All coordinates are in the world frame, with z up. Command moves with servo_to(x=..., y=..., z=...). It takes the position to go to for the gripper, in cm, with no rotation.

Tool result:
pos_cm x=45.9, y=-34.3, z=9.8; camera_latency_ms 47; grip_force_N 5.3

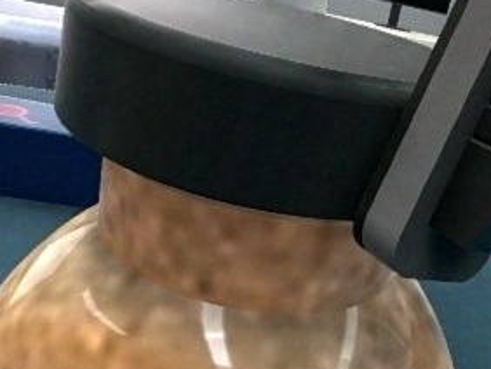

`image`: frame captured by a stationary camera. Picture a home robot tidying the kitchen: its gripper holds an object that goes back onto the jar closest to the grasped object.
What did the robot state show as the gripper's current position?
x=45.9, y=-34.3, z=9.8

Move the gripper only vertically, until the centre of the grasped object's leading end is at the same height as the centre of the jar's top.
servo_to(x=45.9, y=-34.3, z=9.1)
